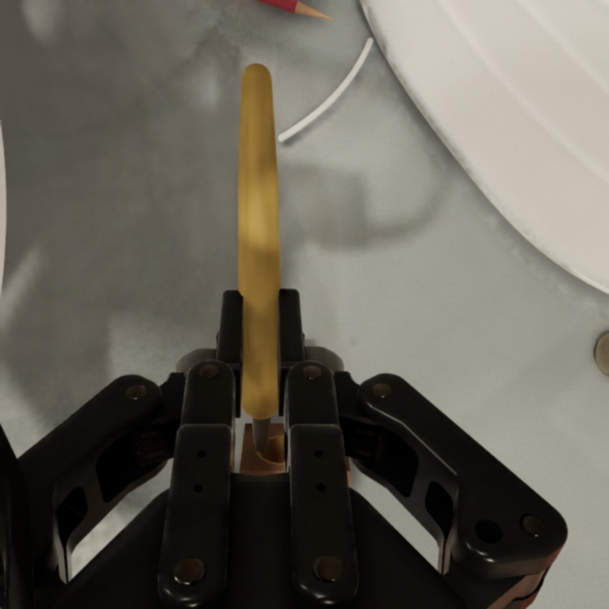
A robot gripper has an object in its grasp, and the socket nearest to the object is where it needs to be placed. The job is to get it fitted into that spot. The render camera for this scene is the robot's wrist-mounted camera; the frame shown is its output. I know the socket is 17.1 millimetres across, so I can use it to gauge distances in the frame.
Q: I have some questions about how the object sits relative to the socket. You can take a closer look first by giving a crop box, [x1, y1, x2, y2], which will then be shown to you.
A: [170, 310, 360, 500]
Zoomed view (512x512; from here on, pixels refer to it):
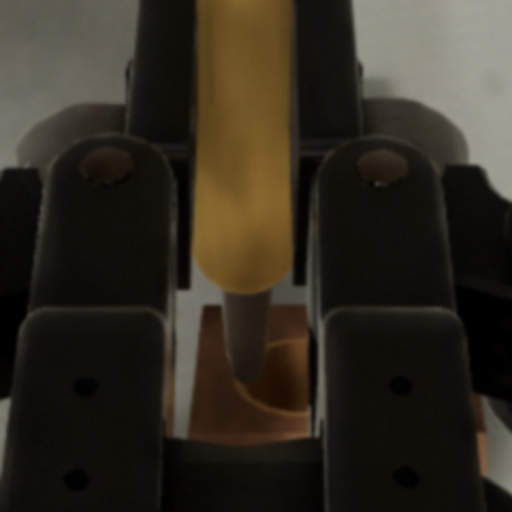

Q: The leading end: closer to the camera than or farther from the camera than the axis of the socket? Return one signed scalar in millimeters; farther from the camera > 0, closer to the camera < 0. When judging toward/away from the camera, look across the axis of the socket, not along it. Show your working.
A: Leading end at (247, 376), socket at (303, 375)
Gap along the axis ≈ 1.2 mm
Pushed straight in, it lands at (247, 384)
Its miss has a component of 7.4 px closer to the camera
Scale that way ≈ 4.15 px/mm
Offset = 7.4 / 4.15 = 1.8 mm
=> -1.8

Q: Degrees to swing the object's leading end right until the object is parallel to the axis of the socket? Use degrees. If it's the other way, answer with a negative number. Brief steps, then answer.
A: Leading end at (247, 376)
50 mm back along its center line: (242, 49)
If it were straight, that would be at (244, 34)
The difference has a component of 1.6 px left
At about 8.08 px/mm, that's 1.6 / 8.08 = 0.2 mm
Its tail end leans asin(0.2 / 50) = 0° that way
=> 0

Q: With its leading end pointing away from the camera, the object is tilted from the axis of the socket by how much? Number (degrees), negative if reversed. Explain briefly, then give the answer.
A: Leading end at (247, 376)
50 mm back along its center line: (242, 49)
If it were straight, that would be at (244, 34)
The difference has a component of 13.2 px closer to the camera
At about 3.05 px/mm, that's 13.2 / 3.05 = 4.3 mm
Its tail end leans asin(4.3 / 50) = 5° that way, so its leading end points farther from the camera
=> +5

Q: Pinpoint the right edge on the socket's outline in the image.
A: (365, 375)

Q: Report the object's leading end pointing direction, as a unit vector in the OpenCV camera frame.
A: [-0.02, 0.90, 0.43]

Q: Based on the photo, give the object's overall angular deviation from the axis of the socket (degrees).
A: 5
